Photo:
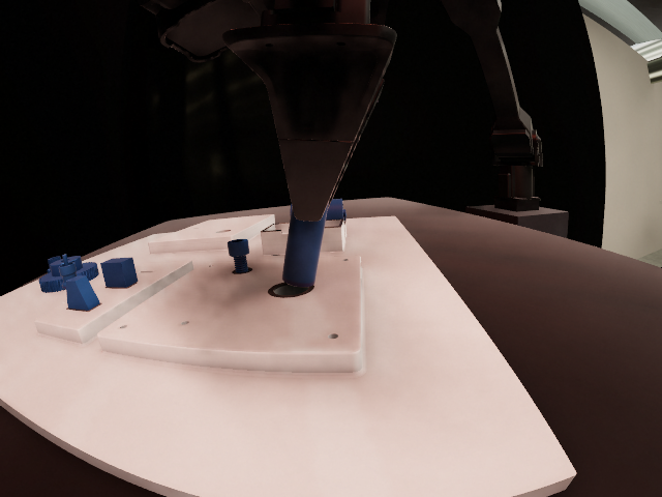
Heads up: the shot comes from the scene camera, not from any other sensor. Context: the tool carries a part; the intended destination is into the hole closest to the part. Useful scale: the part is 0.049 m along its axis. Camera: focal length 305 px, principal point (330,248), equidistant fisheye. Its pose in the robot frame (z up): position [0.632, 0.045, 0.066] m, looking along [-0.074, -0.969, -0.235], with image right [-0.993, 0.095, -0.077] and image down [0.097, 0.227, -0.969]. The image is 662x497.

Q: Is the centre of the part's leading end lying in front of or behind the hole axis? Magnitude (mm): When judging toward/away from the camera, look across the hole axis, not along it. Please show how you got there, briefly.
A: Bottom at (298,280), hole at (291,288)
Gap along the axis ≈ 2.5 mm
Pushed straight in, it lands at (298,285)
Its miss has a component of 1.9 px away from the viewer
Scale that way ≈ 0.72 px/mm
Offset = 1.9 / 0.72 = 2.6 mm
Final answer: 2.6 mm behind

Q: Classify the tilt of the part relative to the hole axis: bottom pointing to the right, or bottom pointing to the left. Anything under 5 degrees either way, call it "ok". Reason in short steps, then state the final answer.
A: Bottom at (298,280)
20 mm back along its center line: (304,241)
If it were straight, that would be at (293,240)
The difference has a component of 10.4 px to the right
At about 2.15 px/mm, that's 10.4 / 2.15 = 4.8 mm
Its back end leans asin(4.8 / 20) = 14° that way, so its bottom points to the left
Final answer: left

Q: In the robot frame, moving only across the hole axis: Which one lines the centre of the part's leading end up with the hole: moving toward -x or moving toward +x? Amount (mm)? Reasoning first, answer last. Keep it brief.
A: Move to the right ≈ -3.9 mm, along [-1.00, -0.06, 0.00]
Move away from the viewer ≈ -2.7 mm, along [0.06, -1.00, 0.00]
x: -3.9 × -1.0 + -2.7 × 0.06 = 3.7 mm
Final answer: 3.7 mm +x

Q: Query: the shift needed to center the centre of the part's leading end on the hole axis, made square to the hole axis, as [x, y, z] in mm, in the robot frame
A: [3.7, 2.9, 0.0]

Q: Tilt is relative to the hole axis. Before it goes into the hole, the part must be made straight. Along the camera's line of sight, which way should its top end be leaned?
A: Away from the camera

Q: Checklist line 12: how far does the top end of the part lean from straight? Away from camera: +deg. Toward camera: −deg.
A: -4°

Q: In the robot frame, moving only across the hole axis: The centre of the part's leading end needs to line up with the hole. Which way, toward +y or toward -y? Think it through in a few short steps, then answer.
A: Move to the right ≈ -3.9 mm, along [-1.00, -0.06, 0.00]
Move away from the viewer ≈ -2.7 mm, along [0.06, -1.00, 0.00]
y: -3.9 × -0.06 + -2.7 × -1.0 = 2.9 mm
Final answer: +y

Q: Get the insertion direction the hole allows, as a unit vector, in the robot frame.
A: [0.00, 0.00, -1.00]

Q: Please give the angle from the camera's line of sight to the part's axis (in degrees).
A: 68

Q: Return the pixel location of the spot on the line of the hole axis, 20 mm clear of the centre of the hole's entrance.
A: (286,247)

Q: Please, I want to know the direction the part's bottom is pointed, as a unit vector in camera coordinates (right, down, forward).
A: [-0.17, 0.95, 0.26]
